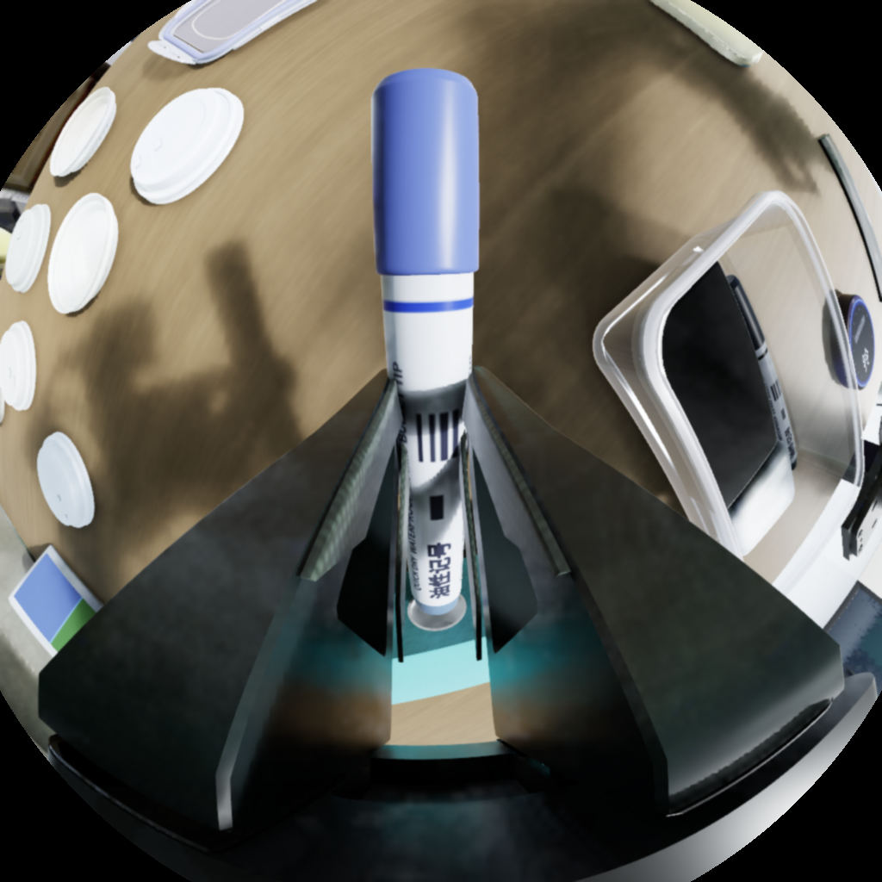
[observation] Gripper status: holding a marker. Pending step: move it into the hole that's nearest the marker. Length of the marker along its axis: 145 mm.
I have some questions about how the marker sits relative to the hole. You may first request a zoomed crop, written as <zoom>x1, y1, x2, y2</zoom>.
<zoom>300, 440, 520, 660</zoom>
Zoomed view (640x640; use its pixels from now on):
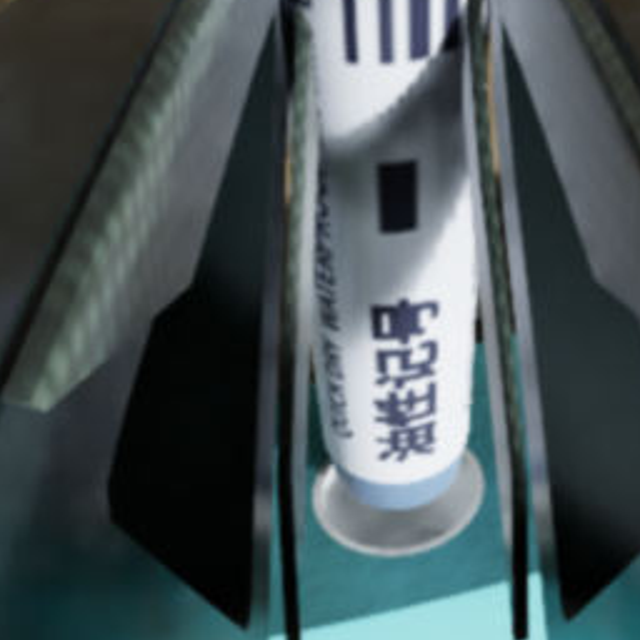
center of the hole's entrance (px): (397, 489)
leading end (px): (397, 465)
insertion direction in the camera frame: [0.10, 0.86, 0.51]
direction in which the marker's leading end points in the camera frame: [0.01, 0.85, 0.52]
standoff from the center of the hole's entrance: 0.7 mm
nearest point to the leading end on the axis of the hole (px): (397, 486)
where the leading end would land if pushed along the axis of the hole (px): (398, 468)
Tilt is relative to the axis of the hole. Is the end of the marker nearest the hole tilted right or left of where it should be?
left
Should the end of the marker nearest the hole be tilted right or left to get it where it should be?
right
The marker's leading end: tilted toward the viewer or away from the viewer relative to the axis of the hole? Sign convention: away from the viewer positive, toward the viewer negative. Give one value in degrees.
+2
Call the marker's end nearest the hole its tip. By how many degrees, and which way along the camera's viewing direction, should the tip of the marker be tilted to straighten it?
2° toward the camera
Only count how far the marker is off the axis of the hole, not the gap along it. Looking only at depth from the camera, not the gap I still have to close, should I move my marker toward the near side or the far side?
Toward the near side.
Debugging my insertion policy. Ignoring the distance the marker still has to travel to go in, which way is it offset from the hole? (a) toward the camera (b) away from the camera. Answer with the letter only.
b
